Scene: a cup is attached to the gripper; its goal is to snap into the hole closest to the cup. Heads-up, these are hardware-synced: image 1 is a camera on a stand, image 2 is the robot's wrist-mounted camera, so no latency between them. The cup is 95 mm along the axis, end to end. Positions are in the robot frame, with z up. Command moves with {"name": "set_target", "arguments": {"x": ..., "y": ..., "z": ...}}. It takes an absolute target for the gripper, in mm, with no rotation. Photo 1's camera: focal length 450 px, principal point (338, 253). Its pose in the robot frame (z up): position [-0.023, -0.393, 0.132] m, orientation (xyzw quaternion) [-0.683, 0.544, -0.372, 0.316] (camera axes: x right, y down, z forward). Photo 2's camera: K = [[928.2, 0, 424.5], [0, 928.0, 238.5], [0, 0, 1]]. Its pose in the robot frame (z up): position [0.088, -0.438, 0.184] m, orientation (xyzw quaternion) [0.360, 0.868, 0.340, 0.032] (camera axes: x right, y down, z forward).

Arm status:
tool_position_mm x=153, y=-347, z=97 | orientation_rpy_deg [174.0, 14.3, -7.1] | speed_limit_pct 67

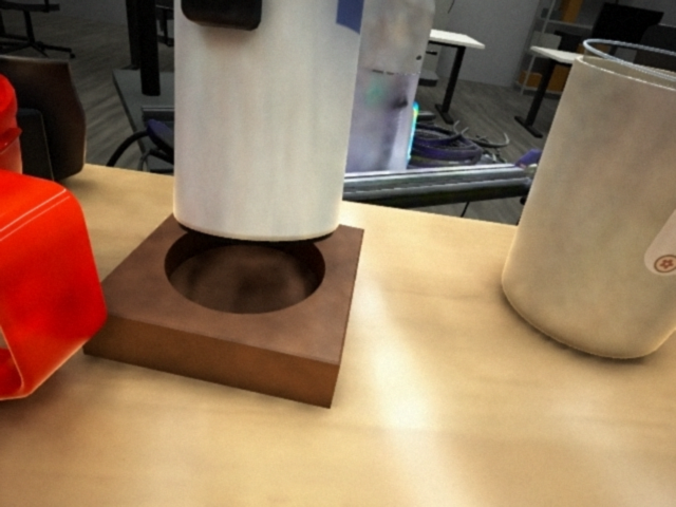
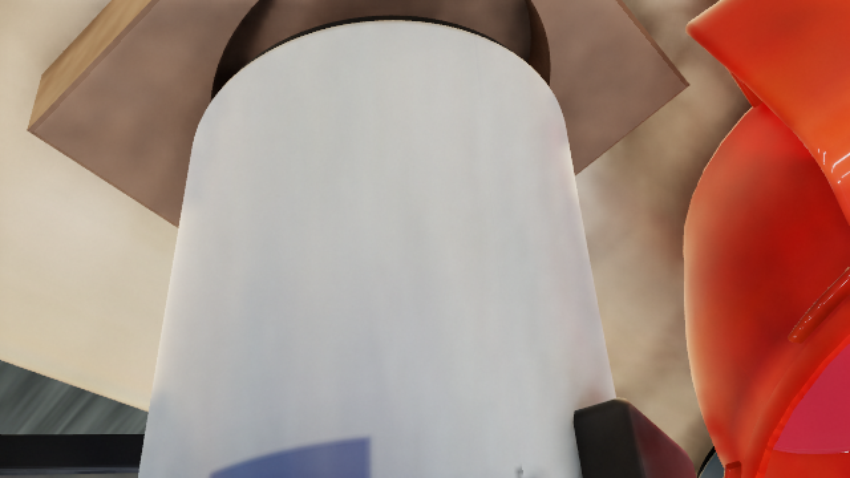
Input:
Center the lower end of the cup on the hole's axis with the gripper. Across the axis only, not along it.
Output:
{"name": "set_target", "arguments": {"x": 151, "y": -344, "z": 97}}

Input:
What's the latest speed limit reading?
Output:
67%

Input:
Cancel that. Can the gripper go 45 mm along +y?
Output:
{"name": "set_target", "arguments": {"x": 153, "y": -302, "z": 97}}
